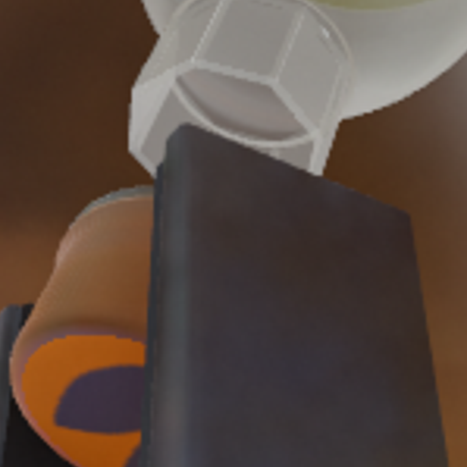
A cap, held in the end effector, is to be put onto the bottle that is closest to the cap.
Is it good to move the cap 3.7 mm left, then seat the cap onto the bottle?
Not yet. Tilt the cap's back end 3° right, pivoting on its leading end. Then make that move, and slide it straight on.
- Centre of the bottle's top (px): [223, 145]
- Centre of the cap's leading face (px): [196, 292]
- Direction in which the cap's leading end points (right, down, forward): [0.33, -0.64, 0.70]
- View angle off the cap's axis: 50°
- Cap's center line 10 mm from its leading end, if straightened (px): [171, 356]
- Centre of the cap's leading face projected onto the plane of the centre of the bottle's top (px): [248, 159]
